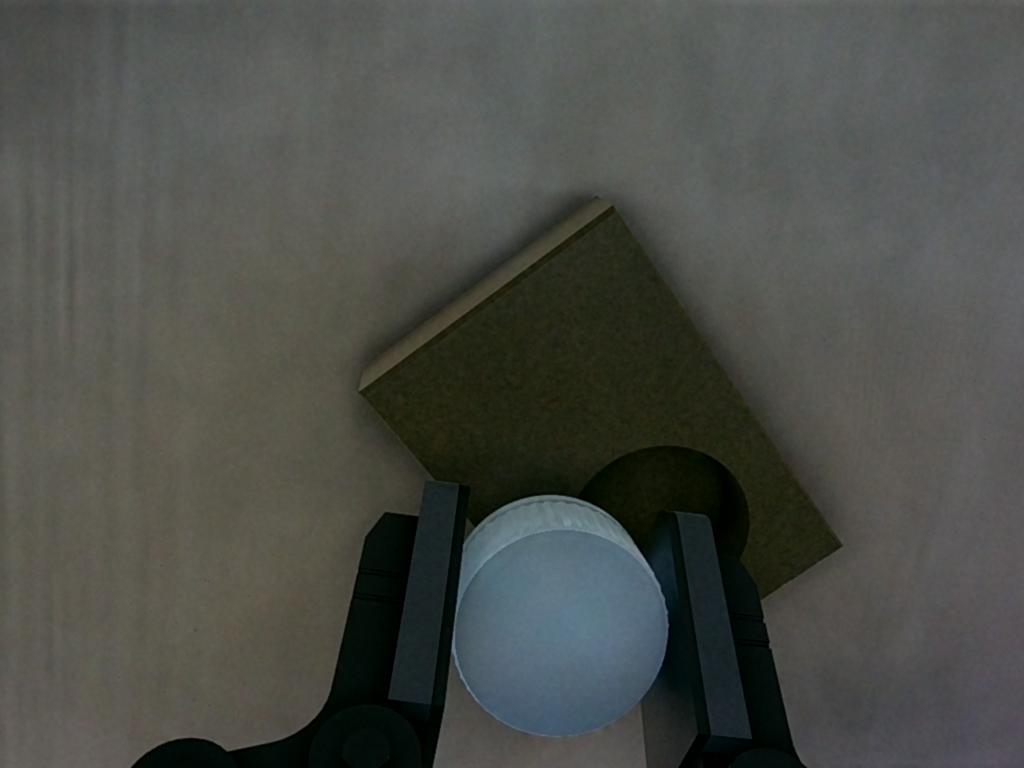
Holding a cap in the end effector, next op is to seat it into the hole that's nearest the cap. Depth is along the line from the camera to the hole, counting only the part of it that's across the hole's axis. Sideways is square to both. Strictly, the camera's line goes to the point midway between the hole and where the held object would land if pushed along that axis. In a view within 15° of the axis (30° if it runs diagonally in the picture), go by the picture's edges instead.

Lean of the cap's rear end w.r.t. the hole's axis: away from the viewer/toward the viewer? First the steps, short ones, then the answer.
If it were straight, the cap would be seen about 32° from end-on
It's seen about 20° from end-on
Its rear end leans 32 - 20 = 12° toward the viewer, so its leading end points away from the viewer
=> toward
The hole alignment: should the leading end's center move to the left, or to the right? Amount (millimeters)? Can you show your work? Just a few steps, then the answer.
Leading end at (548,591), hole at (658,531)
Gap along the axis ≈ 16.5 mm
Pushed straight in, it lands at (536,540)
Its miss has a component of 117.6 px to the left
Scale that way ≈ 5.73 px/mm
Offset = 117.6 / 5.73 = 20.5 mm
=> 20.5 mm right
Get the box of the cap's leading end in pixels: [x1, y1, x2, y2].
[449, 494, 645, 685]
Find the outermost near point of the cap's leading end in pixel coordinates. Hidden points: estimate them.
(512,501)
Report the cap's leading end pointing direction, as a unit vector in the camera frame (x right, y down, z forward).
[-0.06, -0.10, 0.99]
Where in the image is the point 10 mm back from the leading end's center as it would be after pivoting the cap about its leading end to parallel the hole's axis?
(556,627)
